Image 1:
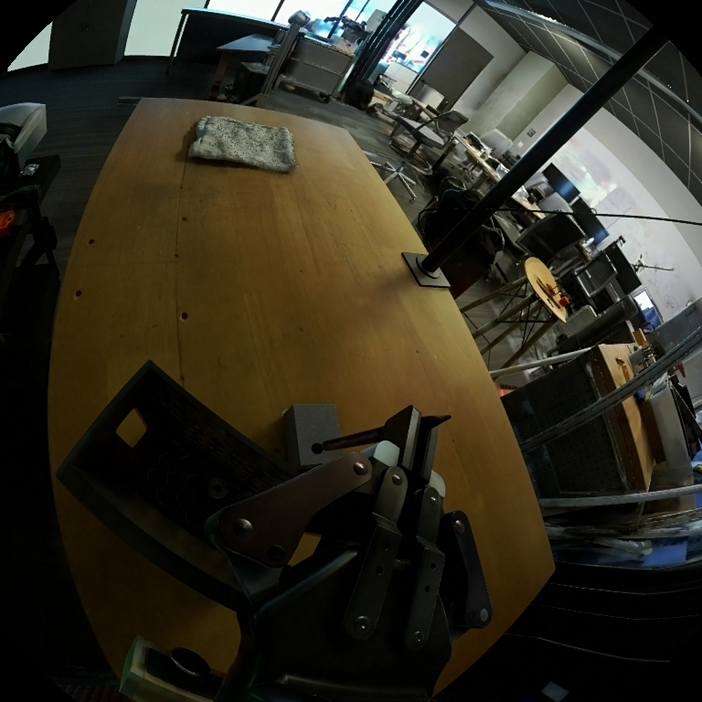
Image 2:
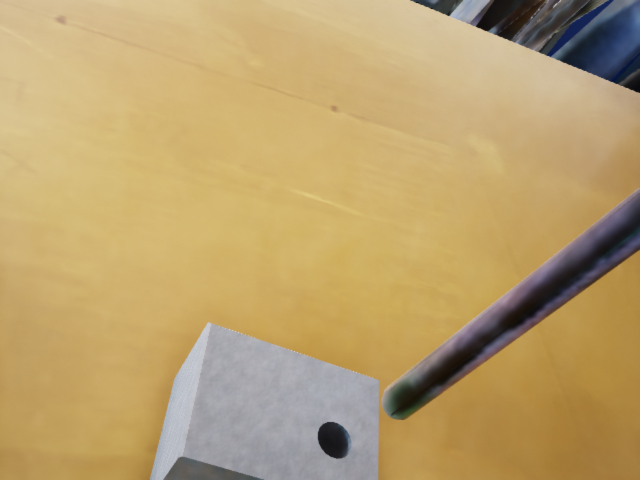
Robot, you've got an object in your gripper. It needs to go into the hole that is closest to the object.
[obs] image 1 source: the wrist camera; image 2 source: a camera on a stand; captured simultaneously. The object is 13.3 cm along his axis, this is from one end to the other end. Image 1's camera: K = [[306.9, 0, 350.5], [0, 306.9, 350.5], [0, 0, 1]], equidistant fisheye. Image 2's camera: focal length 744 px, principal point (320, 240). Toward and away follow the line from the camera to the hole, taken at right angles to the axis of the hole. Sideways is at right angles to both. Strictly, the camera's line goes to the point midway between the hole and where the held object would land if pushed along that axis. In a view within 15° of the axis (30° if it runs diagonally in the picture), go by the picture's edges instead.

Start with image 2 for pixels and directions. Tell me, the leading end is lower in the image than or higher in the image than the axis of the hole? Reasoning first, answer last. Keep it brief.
Leading end at (392, 406), hole at (334, 439)
Gap along the axis ≈ 27.2 mm
Pushed straight in, it lands at (343, 454)
Its miss has a component of 16.4 px down in the image
Scale that way ≈ 3.72 px/mm
Offset = 16.4 / 3.72 = 4.4 mm
Final answer: Lower
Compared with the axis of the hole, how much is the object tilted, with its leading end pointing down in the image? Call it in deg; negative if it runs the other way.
-5
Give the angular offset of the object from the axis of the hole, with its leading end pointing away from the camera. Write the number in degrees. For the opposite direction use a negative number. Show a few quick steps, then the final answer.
If it were straight, the object would be seen about 43° from end-on
It's seen about 48° from end-on
Its rear end leans 48 - 43 = 5° farther from the camera, so its leading end points closer to the camera
Final answer: -5
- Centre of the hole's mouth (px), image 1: (317, 448)
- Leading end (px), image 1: (326, 446)
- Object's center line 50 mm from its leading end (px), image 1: (357, 439)
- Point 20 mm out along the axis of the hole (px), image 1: (326, 444)
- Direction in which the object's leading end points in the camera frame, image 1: [-0.48, 0.35, 0.81]
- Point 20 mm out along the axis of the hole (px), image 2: (368, 405)
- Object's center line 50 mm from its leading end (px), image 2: (534, 299)
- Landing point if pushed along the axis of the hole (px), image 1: (313, 452)
